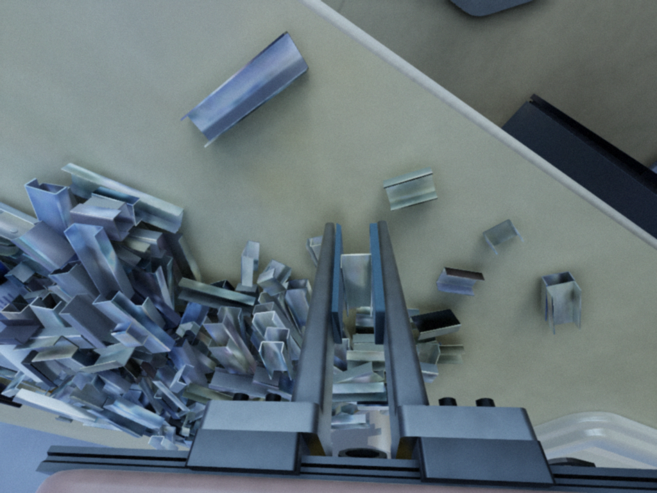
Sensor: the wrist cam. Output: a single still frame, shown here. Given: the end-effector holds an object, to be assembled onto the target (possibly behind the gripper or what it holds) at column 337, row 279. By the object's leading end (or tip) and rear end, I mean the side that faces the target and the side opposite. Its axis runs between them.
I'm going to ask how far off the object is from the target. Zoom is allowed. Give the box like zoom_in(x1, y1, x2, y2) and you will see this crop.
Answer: zoom_in(260, 170, 450, 360)
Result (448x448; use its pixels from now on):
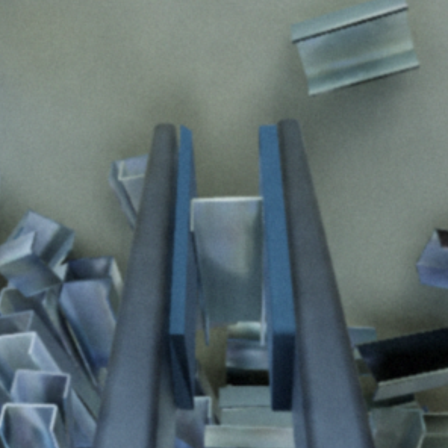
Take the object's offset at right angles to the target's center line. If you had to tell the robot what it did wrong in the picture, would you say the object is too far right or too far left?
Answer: I'd say it's too far right.
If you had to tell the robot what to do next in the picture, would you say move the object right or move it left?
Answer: I'd say move it left.
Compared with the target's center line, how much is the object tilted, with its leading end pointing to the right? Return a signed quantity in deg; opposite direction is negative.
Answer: -3
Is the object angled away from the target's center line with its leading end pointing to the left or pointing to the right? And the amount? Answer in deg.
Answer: 3° left
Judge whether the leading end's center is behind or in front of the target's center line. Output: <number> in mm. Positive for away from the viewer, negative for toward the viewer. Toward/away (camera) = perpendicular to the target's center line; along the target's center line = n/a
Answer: -10.3
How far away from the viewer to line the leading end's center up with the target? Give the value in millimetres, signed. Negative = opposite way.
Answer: 10.3
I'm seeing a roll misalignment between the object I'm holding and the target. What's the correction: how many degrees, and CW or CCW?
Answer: 12° CCW
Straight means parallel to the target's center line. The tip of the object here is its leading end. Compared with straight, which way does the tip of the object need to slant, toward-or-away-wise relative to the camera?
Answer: Away from the camera
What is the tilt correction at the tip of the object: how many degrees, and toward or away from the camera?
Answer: 15° away from the camera
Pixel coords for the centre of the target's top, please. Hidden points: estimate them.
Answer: (182, 259)
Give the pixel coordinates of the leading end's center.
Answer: (231, 267)
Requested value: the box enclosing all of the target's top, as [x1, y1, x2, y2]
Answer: [116, 169, 238, 331]
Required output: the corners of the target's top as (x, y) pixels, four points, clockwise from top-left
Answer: (116, 180), (178, 169), (238, 325), (185, 331)
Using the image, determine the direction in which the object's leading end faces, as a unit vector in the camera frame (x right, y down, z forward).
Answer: [0.03, -0.83, 0.56]
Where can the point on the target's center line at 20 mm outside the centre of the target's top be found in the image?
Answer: (176, 334)
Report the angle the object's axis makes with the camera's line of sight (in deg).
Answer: 63
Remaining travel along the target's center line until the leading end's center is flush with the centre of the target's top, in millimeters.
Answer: 11.0 mm
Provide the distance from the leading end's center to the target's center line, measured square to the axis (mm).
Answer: 14.4
